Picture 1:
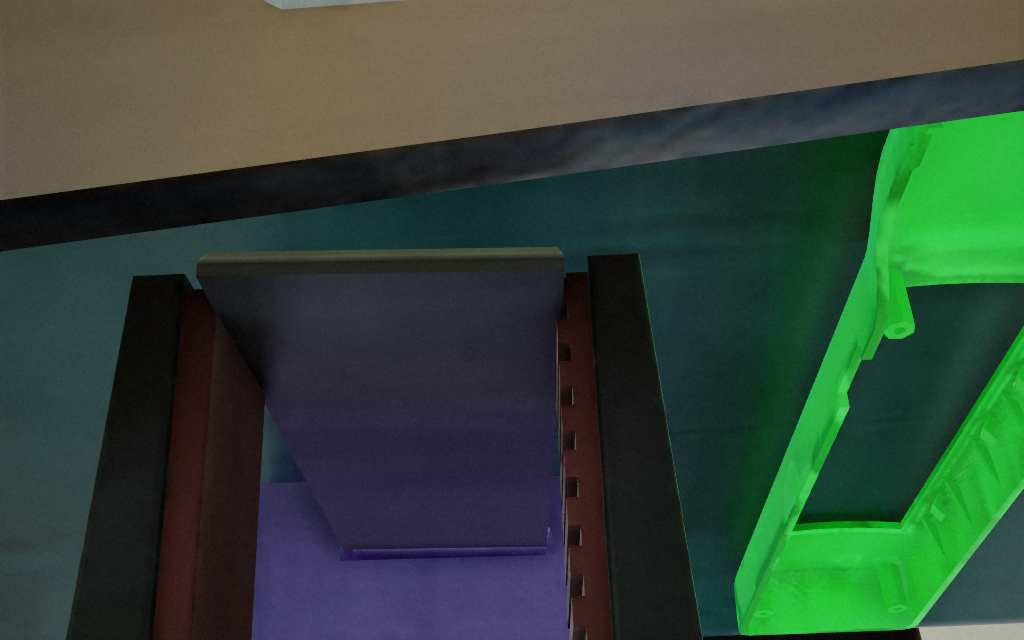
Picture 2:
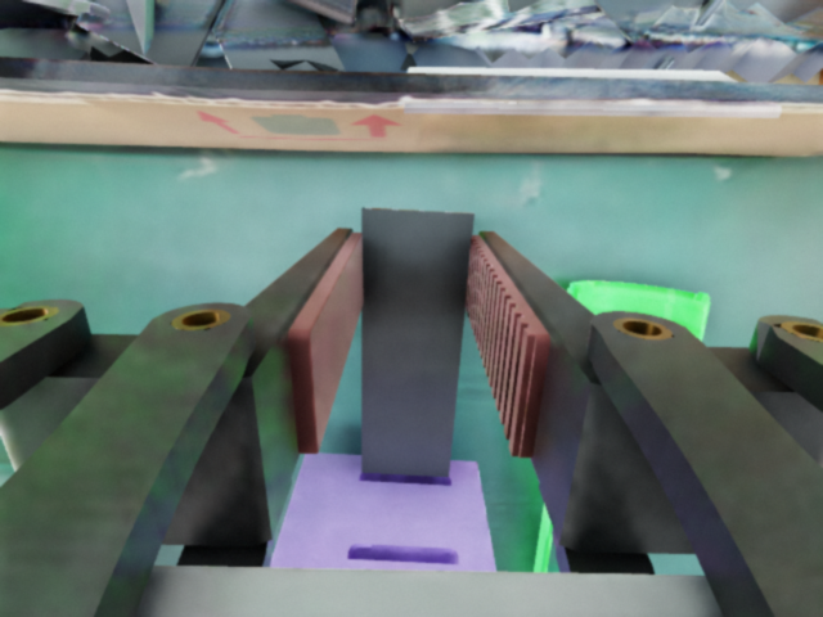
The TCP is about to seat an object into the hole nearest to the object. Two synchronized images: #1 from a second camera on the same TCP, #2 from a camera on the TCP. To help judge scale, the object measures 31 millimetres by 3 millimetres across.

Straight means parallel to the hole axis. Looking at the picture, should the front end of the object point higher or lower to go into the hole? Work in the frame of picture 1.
higher
